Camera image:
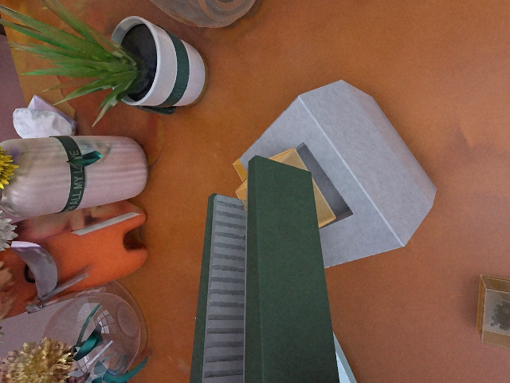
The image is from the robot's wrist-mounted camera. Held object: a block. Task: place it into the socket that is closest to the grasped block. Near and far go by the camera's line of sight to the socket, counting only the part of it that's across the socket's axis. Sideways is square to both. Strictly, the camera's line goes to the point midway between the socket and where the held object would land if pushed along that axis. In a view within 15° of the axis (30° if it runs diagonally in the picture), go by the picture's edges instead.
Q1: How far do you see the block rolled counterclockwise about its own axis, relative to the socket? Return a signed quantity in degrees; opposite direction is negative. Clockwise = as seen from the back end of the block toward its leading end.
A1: 3
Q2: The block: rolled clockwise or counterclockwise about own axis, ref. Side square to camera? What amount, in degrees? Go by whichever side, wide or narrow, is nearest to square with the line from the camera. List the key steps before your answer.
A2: Across its leading end, its midline runs from (275, 165) to (312, 231)
Square to the camera, that would run from (278, 162) to (308, 232)
So it's rolled about 9° counterclockwise
Answer: 9° counterclockwise
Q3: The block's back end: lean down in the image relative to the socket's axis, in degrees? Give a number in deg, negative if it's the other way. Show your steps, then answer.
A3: Leading end at (293, 197)
10 mm back along its center line: (276, 204)
If it were straight, that would be at (278, 208)
The difference has a component of 4.0 px up in the image
At about 2.54 px/mm, that's 4.0 / 2.54 = 1.6 mm
Its back end leans asin(1.6 / 10) = 9° that way, so its leading end points down in the image
Answer: -9
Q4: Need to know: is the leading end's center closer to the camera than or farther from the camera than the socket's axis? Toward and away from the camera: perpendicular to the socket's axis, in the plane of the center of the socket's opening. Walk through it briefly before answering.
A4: Leading end at (293, 197), socket at (303, 193)
Gap along the axis ≈ 3.5 mm
Pushed straight in, it lands at (298, 193)
Its miss has a component of 4.2 px farther from the camera
Scale that way ≈ 1.7 px/mm
Offset = 4.2 / 1.7 = 2.5 mm
Answer: Farther
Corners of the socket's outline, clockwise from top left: (262, 176), (303, 141), (353, 214), (303, 236)
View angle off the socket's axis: 45°
